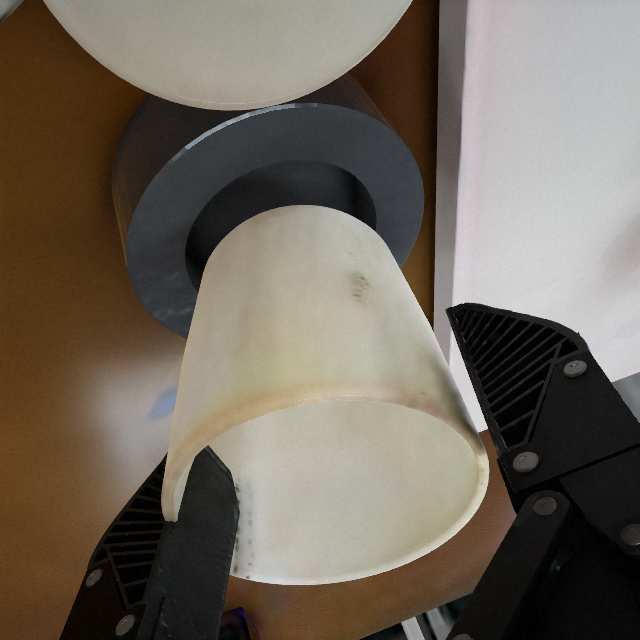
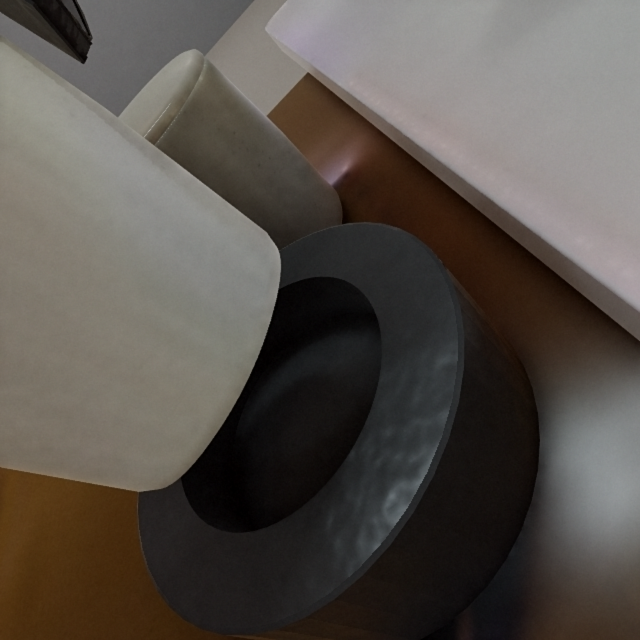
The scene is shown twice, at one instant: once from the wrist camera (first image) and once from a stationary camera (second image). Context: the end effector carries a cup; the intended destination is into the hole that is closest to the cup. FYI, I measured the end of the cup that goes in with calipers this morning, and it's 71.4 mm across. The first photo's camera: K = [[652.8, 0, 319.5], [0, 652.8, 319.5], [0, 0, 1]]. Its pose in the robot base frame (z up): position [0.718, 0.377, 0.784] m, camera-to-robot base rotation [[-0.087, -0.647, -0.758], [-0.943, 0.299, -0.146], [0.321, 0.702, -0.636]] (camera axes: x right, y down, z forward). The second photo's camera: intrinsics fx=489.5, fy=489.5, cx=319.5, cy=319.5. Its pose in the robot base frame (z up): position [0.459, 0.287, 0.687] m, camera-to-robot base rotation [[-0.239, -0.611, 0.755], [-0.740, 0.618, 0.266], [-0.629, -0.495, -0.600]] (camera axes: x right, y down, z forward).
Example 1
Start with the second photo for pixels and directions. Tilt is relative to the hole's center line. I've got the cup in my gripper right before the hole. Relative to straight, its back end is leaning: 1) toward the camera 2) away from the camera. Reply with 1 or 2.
2

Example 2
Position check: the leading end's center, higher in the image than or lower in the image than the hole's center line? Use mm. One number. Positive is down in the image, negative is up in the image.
1

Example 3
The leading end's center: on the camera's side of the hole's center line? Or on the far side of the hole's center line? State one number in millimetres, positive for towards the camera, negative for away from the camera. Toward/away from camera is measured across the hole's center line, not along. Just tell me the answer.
0

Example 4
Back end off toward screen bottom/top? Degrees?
Toward screen bottom, 6°

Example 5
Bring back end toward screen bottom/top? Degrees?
Toward screen top, 6°
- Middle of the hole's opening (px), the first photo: x=284, y=246
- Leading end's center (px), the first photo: x=299, y=282
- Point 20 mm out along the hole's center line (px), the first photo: x=300, y=281
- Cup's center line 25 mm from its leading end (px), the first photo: x=305, y=329
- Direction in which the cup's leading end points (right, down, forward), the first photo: [-0.10, -0.65, 0.75]
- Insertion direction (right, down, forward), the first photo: [-0.32, -0.70, 0.64]
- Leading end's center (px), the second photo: x=212, y=358
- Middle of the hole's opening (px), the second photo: x=268, y=389
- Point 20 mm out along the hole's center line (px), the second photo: x=213, y=356
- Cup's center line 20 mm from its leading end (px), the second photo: x=135, y=324
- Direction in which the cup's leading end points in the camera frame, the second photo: [0.79, 0.44, 0.42]
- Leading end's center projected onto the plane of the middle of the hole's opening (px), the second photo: x=267, y=391
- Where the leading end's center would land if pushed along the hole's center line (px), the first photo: x=283, y=247

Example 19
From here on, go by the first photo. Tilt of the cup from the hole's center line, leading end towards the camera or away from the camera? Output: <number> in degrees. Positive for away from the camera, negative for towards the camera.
10

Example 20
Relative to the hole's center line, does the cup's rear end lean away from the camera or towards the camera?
Towards

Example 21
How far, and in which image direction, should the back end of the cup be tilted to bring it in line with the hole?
10° to the right

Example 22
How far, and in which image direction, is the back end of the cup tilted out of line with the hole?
10° to the left
